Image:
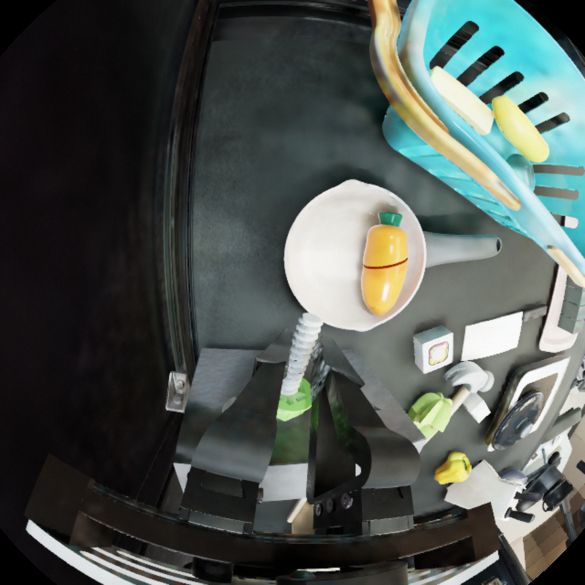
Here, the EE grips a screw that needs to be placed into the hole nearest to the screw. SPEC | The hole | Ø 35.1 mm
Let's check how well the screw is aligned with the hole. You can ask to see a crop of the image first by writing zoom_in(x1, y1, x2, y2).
zoom_in(120, 240, 380, 500)
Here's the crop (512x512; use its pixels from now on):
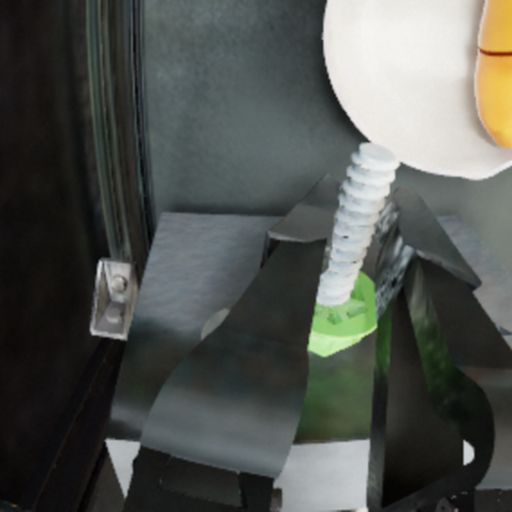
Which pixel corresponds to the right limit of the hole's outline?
(312, 340)
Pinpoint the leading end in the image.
(318, 323)
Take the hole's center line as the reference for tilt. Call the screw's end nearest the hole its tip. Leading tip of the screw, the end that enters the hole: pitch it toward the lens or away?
Toward the lens
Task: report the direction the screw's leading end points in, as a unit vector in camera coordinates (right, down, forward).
[-0.26, 0.90, 0.35]
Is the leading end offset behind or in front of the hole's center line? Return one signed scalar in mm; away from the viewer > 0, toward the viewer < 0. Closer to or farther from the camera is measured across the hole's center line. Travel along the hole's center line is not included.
-4.8
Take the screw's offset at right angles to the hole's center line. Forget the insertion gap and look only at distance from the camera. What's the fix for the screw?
Move it away from the camera.
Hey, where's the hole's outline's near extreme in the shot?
(251, 374)
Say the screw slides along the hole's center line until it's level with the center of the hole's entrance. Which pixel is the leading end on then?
(315, 350)
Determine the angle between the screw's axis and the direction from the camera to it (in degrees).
45°
